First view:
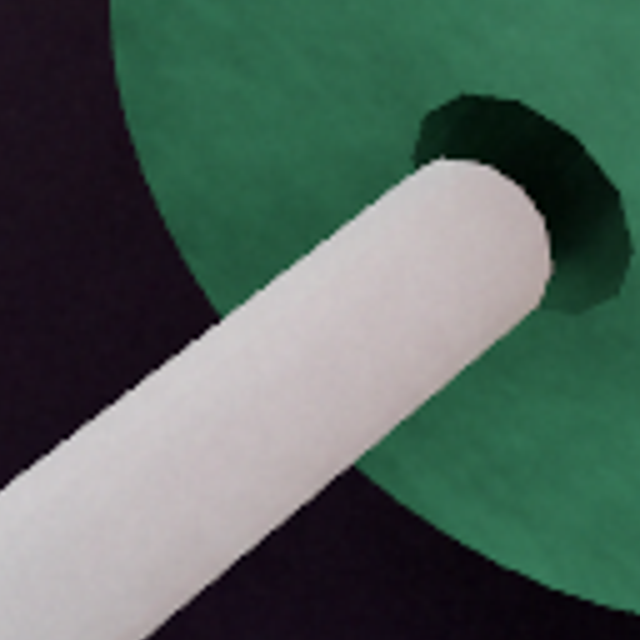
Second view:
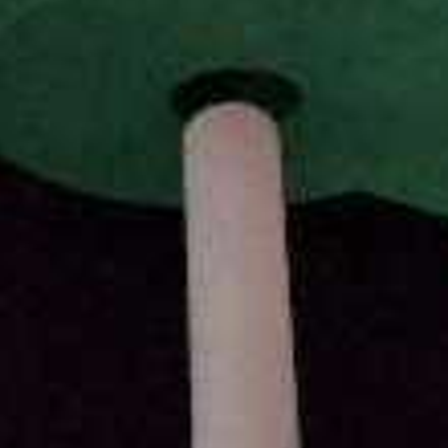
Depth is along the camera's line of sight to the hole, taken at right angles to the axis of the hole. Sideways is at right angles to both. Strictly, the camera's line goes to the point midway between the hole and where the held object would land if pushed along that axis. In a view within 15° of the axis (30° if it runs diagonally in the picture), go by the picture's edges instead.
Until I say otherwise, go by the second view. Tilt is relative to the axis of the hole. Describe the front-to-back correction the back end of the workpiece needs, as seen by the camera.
Leaning away from the camera
